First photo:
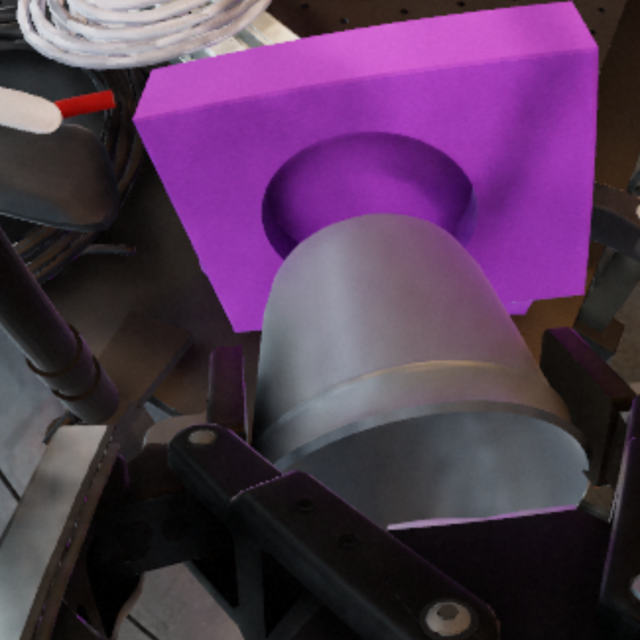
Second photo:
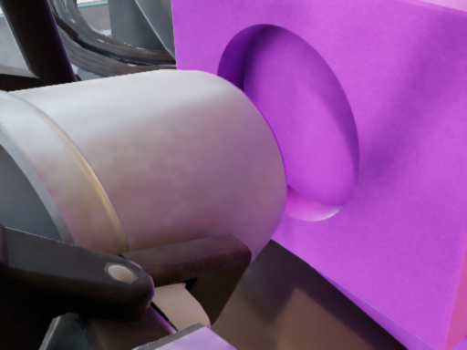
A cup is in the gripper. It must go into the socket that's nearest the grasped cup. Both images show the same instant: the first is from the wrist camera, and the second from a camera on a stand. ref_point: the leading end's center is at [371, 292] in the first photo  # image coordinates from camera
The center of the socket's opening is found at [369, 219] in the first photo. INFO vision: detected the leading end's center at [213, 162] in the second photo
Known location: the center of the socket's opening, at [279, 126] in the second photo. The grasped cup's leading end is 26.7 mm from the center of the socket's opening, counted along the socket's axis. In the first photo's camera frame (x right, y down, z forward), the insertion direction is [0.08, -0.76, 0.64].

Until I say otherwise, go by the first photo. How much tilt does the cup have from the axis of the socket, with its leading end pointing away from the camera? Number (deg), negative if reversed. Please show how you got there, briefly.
If it were straight, the cup would be seen about 49° from end-on
It's seen about 43° from end-on
Its back end leans 49 - 43 = 6° closer to the camera, so its leading end points farther from the camera
Final answer: +6
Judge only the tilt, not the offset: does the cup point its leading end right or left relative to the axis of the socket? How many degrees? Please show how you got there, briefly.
Leading end at [371, 292]
50 mm back along its center line: [403, 436]
If it were straight, that would be at [373, 451]
The difference has a component of 30.5 px right
At about 4.25 px/mm, that's 30.5 / 4.25 = 7.2 mm
Its back end leans asin(7.2 / 50) = 8° that way, so its leading end points left
Final answer: left, 8 degrees
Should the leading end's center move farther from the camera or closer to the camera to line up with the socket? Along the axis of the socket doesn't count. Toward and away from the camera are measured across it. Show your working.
The first photo: leading end at [371, 292], socket at [369, 219]
The second photo: leading end at [213, 162], socket at [279, 126]
Let g be the gap along the axis, d the offset away from the first photo's camera, and s the offset to the right in the first photo
s ≈ 0.2 mm
In the first photo it looks 20.4 mm out along the axis: 0.68 g + 0.73 d = 20.4
In the second photo it looks 2.3 mm across the axis (down is positive): 0.72 d + 0.69 s = 2.3
Solving: g = 26.8 mm, d = 3.0 mm
Final answer: closer
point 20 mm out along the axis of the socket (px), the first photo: [370, 267]
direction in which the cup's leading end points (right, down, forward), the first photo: [-0.05, -0.68, 0.74]
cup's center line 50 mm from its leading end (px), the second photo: [75, 228]
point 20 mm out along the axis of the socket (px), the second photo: [231, 147]
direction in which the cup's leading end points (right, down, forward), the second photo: [0.66, -0.33, 0.67]
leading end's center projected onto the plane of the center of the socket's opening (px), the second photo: [279, 134]
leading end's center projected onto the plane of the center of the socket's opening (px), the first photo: [370, 226]
